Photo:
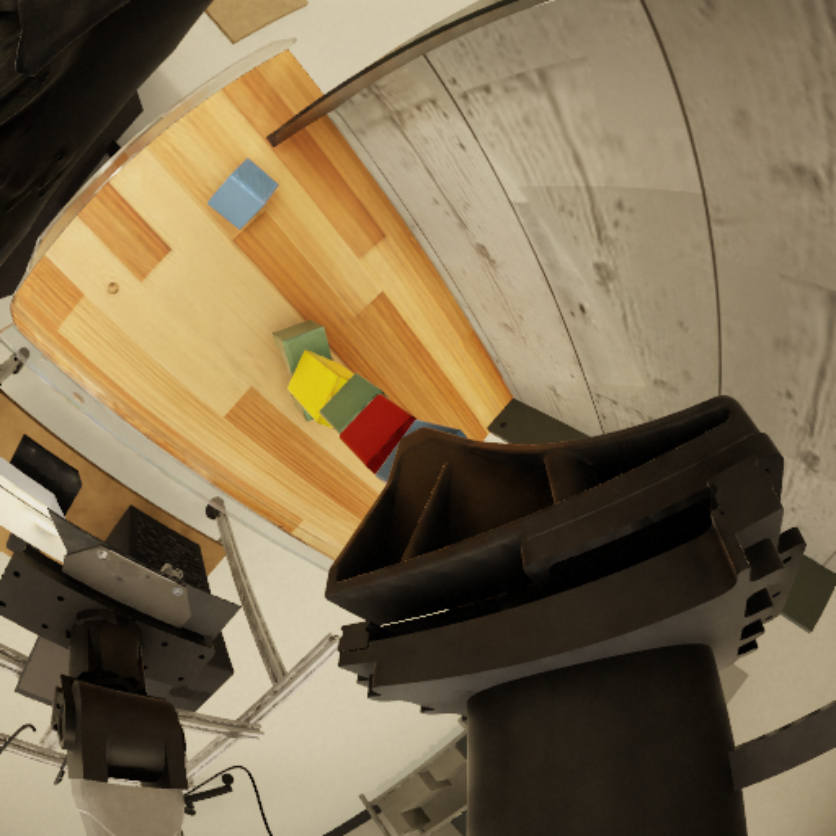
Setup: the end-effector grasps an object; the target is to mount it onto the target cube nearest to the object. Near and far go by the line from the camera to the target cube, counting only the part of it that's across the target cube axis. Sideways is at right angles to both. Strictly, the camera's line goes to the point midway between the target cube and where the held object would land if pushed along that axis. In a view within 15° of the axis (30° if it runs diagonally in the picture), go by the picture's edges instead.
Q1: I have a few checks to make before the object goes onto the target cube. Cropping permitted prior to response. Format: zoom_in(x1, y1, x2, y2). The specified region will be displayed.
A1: zoom_in(310, 360, 480, 530)
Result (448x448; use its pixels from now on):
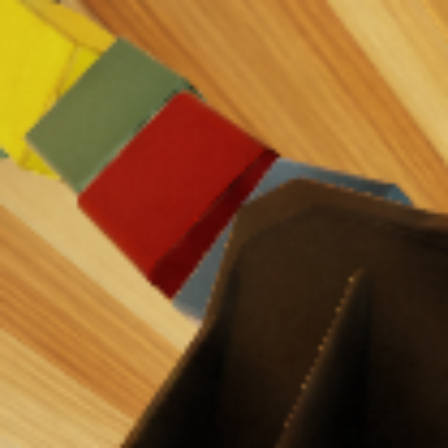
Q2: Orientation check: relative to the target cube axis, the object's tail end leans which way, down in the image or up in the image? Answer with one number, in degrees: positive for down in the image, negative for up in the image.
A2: -11
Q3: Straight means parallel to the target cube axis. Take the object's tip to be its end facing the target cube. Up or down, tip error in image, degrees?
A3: Down 11°
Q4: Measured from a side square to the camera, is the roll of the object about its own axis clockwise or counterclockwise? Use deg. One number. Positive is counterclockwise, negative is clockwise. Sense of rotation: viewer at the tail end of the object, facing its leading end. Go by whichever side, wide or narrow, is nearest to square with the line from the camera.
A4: -17
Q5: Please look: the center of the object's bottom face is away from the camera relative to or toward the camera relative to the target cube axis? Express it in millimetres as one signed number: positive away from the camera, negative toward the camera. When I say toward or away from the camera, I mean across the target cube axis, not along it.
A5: 0.1
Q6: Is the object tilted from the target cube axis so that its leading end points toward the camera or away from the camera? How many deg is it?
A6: Away, 9 deg
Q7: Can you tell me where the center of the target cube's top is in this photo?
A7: (254, 258)
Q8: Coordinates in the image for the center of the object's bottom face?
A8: (279, 279)
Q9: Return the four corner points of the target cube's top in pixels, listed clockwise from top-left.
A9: (270, 141), (356, 242), (240, 364), (140, 276)
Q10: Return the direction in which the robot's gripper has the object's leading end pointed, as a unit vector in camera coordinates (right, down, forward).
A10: [-0.56, -0.13, 0.82]
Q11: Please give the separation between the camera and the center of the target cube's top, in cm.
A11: 18.1 cm
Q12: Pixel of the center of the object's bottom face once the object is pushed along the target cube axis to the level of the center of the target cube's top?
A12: (255, 258)
